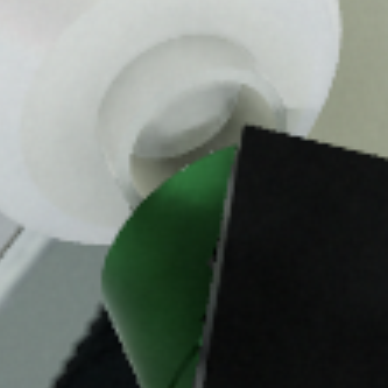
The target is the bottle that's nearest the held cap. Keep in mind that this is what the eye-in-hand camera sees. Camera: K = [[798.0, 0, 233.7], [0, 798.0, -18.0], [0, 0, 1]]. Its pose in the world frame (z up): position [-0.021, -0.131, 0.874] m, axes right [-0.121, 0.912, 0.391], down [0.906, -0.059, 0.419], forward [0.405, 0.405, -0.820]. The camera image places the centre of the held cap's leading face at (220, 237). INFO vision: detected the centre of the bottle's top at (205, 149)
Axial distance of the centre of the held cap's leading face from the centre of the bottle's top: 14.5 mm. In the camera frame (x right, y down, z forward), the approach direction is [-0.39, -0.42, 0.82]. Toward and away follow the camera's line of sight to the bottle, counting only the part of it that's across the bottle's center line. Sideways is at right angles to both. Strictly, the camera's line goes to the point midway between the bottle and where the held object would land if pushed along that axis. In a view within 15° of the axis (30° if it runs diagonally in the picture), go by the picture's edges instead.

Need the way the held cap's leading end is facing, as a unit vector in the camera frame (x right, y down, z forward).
[-0.47, -0.50, 0.73]
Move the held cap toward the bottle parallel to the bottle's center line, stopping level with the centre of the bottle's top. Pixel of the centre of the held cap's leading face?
(181, 167)
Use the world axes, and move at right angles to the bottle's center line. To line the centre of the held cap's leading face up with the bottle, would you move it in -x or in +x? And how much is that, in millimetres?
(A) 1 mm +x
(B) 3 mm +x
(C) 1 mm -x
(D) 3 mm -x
D
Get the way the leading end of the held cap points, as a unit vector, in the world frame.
[-0.10, -0.10, -0.99]
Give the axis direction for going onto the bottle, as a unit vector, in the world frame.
[0.00, 0.00, -1.00]
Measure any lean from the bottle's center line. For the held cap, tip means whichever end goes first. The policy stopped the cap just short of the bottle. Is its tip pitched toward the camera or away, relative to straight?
Its tip is pitched toward the camera.
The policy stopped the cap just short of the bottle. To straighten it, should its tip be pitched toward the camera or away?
Its tip should be pitched away from the camera.
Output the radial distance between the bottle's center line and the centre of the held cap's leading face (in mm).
4 mm
